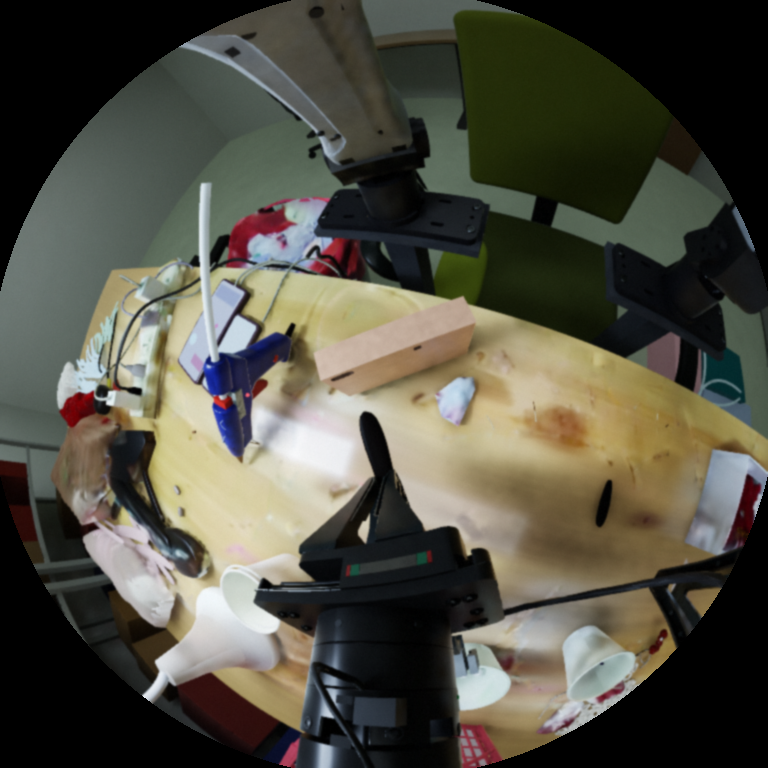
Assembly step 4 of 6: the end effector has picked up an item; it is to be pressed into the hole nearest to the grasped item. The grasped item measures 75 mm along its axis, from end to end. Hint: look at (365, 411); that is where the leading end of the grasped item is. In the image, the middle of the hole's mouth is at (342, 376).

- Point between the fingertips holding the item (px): (387, 482)
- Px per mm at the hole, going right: 1.4
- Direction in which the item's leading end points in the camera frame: [-0.29, -0.93, 0.22]
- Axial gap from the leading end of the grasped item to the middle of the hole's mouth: 31 mm
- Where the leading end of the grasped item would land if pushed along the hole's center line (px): (352, 371)
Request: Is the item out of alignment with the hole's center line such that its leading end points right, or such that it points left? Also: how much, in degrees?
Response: 1° right
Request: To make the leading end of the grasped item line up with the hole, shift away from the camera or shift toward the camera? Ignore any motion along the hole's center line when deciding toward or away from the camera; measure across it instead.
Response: Away
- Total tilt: 3°
